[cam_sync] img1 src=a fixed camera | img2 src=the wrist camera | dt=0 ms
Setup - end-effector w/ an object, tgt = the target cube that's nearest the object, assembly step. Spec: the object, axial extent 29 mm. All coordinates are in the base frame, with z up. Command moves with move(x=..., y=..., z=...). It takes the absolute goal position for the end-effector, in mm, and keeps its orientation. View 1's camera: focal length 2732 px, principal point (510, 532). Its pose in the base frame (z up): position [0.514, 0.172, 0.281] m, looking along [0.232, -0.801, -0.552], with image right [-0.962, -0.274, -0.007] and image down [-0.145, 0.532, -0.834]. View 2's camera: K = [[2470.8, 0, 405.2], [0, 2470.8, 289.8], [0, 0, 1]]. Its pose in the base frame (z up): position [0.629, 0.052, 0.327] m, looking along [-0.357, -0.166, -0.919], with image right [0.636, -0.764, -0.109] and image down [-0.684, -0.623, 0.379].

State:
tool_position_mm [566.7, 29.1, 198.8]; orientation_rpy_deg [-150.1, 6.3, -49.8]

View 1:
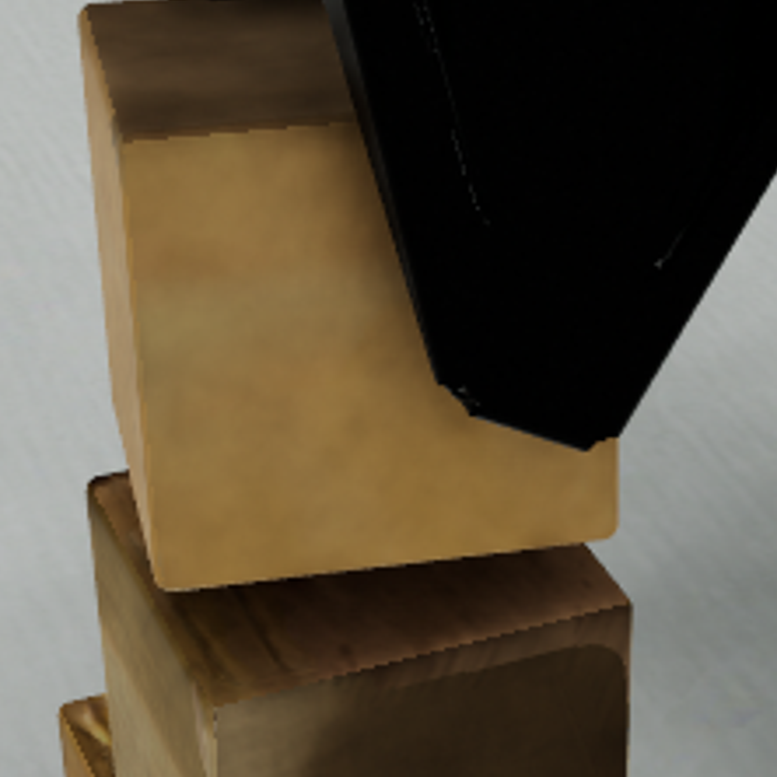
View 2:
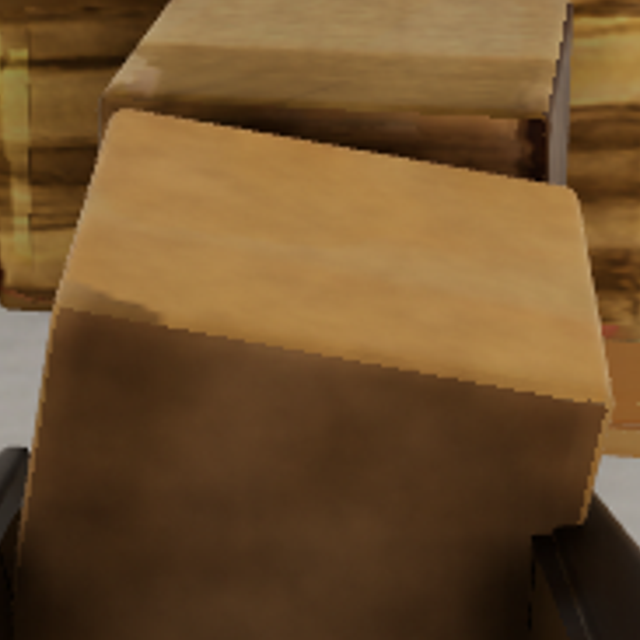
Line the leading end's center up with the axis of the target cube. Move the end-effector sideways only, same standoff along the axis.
move(x=567.1, y=29.3, z=198.8)
